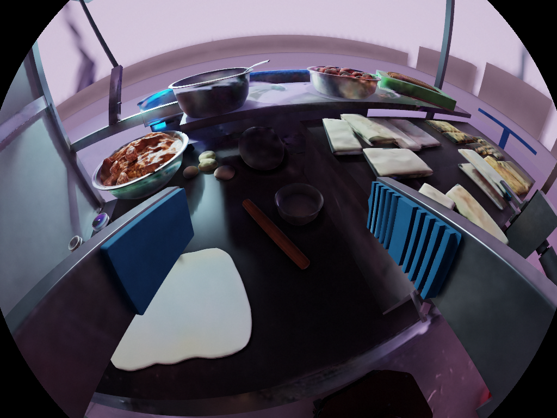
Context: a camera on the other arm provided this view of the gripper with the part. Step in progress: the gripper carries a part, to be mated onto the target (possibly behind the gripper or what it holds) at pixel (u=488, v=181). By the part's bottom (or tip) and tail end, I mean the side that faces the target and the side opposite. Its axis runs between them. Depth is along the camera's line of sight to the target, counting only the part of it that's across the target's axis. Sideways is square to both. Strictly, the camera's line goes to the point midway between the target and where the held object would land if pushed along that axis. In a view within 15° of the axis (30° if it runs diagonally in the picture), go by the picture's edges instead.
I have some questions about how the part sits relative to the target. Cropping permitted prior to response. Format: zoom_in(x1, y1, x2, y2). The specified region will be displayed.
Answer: zoom_in(430, 120, 540, 230)
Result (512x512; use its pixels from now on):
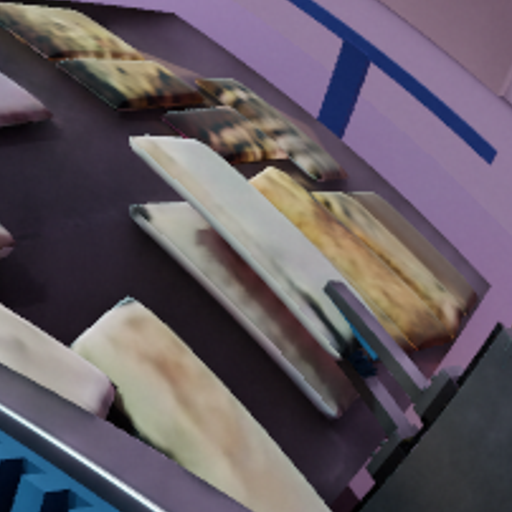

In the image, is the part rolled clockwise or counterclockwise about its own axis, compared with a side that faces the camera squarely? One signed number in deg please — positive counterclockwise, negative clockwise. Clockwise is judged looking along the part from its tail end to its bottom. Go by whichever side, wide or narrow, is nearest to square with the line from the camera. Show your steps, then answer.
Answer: Across its bottom, its midline runs from (160, 151) to (357, 353)
Square to the camera, that would run from (144, 154) to (365, 343)
So it's rolled about 18° clockwise
Answer: -18

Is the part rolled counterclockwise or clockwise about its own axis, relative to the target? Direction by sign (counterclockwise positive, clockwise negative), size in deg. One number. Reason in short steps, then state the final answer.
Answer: Across its bottom, its midline runs from (160, 151) to (357, 353)
Matched to the target, that would run from (153, 151) to (361, 351)
So it's rolled about 6° clockwise
Answer: -6

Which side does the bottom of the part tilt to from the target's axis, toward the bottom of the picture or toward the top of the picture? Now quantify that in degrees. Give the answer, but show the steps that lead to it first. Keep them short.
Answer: Bottom at (258, 244)
10 mm back along its center line: (266, 229)
If it were straight, that would be at (266, 229)
The difference has a component of 0.1 px toward the bottom of the picture
At about 1.74 px/mm, that's 0.1 / 1.74 = 0.1 mm
Its tail end leans asin(0.1 / 10) = 1° that way, so its bottom points toward the top of the picture
Answer: 1° up

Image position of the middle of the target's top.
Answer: (269, 284)

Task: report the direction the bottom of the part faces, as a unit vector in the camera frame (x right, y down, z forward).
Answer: [0.01, 0.68, 0.73]

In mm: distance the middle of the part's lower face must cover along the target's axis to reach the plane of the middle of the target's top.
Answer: 22.8 mm

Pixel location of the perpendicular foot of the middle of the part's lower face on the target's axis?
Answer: (287, 253)

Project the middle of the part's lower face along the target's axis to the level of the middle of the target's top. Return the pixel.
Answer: (239, 276)
